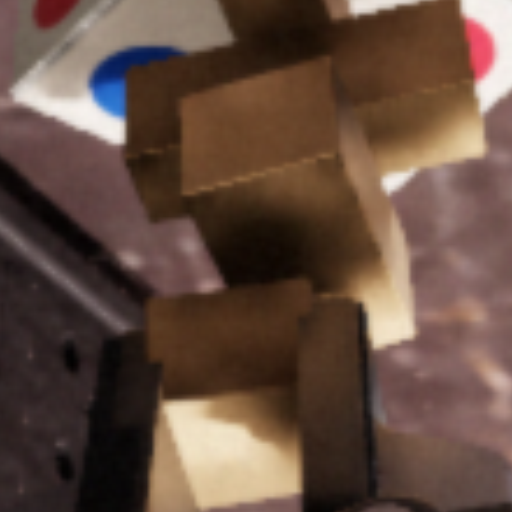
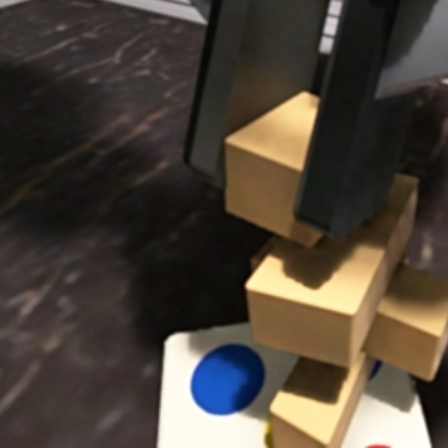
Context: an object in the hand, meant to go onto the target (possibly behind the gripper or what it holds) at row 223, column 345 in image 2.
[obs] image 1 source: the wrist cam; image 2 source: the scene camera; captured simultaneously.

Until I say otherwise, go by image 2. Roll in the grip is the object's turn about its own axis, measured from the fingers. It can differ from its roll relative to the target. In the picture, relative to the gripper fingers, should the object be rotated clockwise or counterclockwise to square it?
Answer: It should be rotated clockwise.
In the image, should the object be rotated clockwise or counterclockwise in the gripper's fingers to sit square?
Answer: clockwise
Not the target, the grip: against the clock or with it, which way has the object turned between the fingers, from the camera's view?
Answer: against
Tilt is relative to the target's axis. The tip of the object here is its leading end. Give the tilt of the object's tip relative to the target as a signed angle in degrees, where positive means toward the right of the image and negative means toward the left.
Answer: -3°
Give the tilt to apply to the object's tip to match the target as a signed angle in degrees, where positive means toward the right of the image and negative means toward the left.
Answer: +3°
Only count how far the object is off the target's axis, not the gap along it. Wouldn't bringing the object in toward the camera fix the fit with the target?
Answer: Yes
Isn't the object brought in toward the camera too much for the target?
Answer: No
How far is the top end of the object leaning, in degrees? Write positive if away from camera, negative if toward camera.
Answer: +2°
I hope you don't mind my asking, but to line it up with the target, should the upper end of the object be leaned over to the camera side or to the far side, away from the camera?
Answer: Camera side
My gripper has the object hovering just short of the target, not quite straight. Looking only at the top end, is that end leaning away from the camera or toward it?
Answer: Away from the camera.
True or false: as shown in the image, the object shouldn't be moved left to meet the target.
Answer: True
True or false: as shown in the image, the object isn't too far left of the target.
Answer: False
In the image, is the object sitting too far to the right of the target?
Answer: No
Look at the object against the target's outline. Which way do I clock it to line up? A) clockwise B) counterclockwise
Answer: B
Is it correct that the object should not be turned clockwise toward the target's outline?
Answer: Yes
